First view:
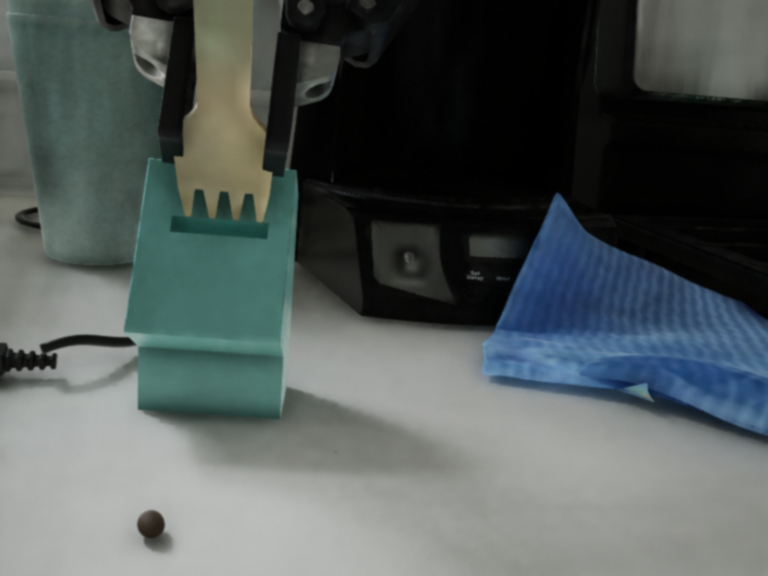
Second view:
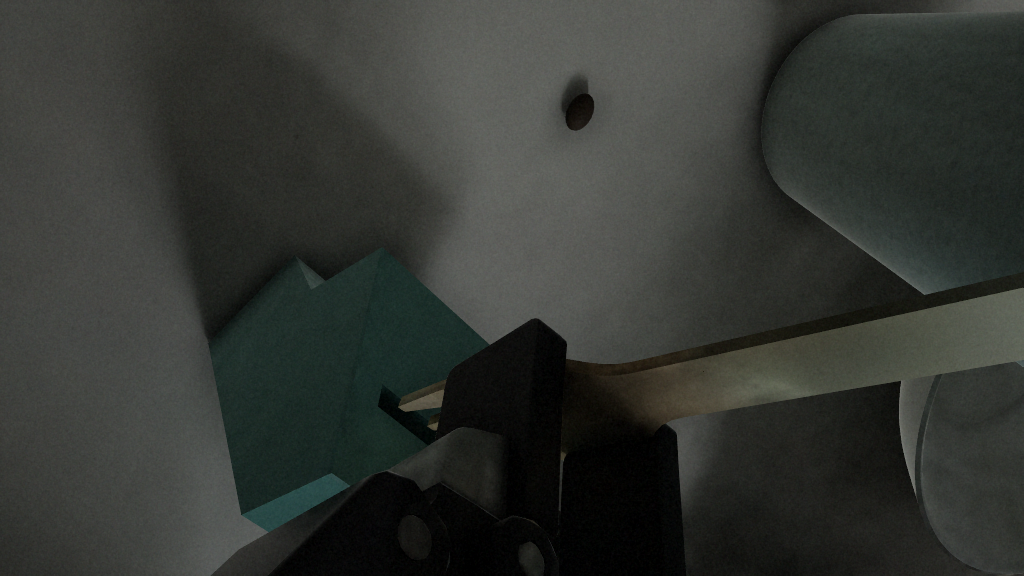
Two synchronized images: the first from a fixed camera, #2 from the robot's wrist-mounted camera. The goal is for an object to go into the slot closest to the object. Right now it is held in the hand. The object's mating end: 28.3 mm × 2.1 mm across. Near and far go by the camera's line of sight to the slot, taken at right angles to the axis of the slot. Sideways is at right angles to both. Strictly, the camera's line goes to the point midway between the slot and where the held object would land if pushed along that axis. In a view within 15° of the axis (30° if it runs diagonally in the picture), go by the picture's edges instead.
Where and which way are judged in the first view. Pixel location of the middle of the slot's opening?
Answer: [219, 227]
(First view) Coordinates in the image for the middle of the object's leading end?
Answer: [224, 216]
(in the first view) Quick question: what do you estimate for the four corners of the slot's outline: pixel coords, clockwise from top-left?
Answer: [171, 215], [268, 223], [267, 239], [169, 231]
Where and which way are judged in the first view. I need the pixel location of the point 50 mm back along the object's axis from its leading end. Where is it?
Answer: [224, 105]
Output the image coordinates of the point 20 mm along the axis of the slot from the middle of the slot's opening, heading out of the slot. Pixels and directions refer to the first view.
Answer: [211, 205]
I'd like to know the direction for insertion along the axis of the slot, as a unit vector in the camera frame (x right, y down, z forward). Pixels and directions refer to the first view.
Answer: [-0.07, 0.27, 0.96]
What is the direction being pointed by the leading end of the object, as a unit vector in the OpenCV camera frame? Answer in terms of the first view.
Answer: [-0.16, 0.54, 0.83]
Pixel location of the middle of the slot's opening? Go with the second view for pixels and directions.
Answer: [434, 437]
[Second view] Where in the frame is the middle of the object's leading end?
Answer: [445, 432]
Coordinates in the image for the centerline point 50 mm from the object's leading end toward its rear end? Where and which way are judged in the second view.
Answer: [646, 392]
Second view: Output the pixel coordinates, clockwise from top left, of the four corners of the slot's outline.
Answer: [382, 384], [484, 466], [482, 488], [377, 406]
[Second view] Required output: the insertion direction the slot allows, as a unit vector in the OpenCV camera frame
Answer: [-0.79, 0.42, 0.45]
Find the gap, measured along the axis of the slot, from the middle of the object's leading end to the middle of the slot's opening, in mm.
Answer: 5 mm
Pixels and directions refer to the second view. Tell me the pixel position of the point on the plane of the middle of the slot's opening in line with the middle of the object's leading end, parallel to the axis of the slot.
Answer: [426, 441]
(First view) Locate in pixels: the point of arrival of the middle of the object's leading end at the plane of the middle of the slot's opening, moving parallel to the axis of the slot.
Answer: [226, 221]
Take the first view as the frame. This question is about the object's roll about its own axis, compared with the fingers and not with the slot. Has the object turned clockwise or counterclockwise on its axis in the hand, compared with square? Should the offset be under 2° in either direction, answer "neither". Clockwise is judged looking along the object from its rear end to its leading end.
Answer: neither
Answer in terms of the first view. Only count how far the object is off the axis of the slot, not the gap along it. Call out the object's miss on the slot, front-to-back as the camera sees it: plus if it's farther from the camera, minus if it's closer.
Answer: +1 mm
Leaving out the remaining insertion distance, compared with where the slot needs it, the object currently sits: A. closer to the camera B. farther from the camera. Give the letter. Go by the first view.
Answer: B
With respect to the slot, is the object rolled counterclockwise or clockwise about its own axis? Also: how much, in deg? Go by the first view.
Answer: Counterclockwise, 2.2°
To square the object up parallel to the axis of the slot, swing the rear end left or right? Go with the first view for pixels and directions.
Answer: Left
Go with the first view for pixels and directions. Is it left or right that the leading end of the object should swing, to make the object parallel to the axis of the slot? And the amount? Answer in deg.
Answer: Right, 10.9°
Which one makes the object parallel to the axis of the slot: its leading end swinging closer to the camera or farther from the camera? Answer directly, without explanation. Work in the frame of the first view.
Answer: Farther
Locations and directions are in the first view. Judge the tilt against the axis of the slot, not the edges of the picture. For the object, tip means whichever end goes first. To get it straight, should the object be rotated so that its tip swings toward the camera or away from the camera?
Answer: Away from the camera
